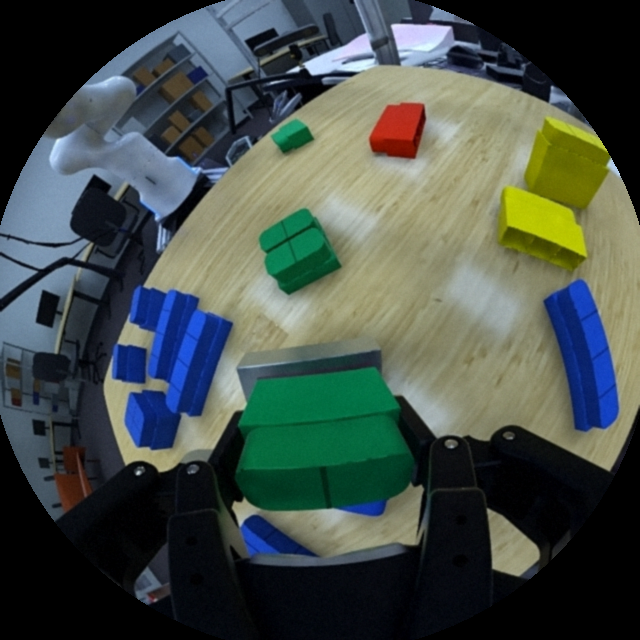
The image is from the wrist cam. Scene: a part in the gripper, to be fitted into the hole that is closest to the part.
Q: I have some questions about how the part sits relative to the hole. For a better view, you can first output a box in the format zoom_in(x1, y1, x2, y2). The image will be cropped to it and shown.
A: zoom_in(180, 270, 440, 530)
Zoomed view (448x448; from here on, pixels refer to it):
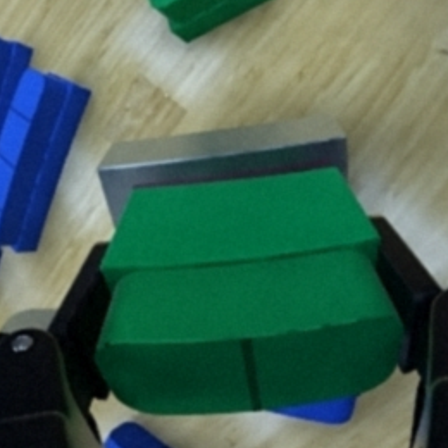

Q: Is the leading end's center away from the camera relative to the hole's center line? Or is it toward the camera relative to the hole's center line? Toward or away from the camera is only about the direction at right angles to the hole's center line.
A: Toward

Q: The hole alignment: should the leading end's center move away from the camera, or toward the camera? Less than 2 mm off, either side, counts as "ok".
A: Away

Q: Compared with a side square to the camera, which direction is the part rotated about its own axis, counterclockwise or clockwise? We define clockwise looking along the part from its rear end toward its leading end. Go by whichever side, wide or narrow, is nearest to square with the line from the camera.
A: Counterclockwise

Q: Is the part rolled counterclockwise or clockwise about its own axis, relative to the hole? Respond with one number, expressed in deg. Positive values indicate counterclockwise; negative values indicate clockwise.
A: -1

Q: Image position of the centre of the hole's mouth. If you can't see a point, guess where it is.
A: (237, 216)

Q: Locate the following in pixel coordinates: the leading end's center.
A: (239, 223)

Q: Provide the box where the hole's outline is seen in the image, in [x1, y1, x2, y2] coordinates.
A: [147, 167, 320, 256]

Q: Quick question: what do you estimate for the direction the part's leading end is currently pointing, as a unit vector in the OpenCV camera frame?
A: [-0.04, -0.23, 0.97]

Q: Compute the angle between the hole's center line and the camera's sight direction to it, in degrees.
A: 33°

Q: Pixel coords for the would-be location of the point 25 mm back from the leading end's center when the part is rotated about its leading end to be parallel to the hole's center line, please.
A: (244, 275)

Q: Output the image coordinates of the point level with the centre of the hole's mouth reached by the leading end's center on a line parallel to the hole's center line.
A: (236, 185)

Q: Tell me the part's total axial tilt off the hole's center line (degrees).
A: 1°
